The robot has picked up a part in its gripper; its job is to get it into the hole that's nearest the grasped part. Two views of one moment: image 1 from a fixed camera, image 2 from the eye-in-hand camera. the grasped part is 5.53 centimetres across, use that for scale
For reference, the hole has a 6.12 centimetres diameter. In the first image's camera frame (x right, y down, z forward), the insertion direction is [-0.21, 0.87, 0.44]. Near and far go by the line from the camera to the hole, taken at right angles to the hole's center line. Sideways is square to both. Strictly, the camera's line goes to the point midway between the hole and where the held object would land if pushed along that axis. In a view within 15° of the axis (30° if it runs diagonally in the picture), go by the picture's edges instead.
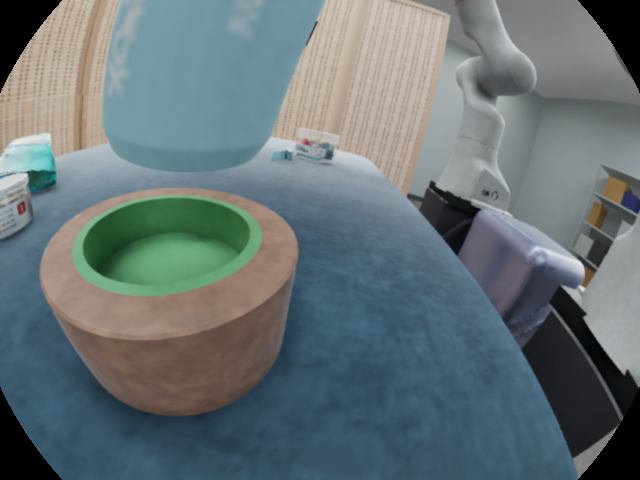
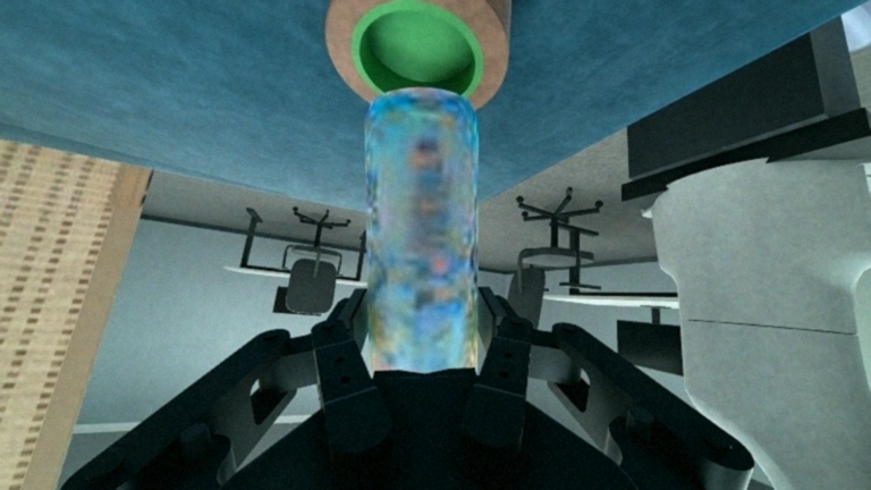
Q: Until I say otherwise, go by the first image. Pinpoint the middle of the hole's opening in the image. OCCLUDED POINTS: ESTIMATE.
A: (165, 227)
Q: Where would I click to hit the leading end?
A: (185, 135)
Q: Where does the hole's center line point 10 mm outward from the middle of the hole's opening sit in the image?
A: (163, 200)
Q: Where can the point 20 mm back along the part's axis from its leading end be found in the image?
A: (197, 75)
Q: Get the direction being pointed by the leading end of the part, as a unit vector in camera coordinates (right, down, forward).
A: [-0.37, 0.72, 0.59]
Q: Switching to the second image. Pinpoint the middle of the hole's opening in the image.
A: (417, 67)
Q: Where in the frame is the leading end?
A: (421, 111)
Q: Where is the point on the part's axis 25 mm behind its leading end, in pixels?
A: (422, 163)
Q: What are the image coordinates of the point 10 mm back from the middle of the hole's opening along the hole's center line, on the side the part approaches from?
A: (415, 83)
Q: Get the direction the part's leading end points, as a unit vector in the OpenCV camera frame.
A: [0.00, -1.00, -0.05]
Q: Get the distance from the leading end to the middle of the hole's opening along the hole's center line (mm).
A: 30.6
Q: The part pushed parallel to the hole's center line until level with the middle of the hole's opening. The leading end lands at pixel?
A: (428, 59)
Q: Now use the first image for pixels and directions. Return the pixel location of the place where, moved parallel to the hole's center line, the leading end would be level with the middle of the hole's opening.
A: (183, 221)
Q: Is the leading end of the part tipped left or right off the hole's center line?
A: left
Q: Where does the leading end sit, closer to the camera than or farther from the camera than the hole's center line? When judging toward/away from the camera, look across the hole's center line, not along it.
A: farther
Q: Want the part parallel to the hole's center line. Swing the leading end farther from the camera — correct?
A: no
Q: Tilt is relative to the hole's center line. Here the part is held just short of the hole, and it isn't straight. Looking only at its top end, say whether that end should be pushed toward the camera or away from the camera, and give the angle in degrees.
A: Away from the camera, 15°
